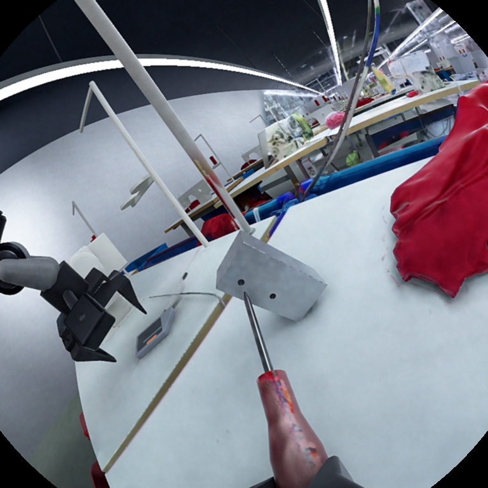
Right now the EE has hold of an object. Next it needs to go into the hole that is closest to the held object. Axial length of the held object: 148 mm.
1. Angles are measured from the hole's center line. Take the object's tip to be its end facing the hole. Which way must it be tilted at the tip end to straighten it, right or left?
right

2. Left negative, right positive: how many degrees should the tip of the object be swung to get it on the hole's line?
4°

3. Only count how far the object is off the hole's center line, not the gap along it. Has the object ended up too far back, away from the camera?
Yes

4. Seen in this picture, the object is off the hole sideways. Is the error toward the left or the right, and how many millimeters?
Toward the right, 2 mm

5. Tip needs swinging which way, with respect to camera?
Away from the camera.

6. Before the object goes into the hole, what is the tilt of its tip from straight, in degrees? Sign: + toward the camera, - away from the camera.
+3°

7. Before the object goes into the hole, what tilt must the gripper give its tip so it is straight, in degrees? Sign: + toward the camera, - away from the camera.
-3°
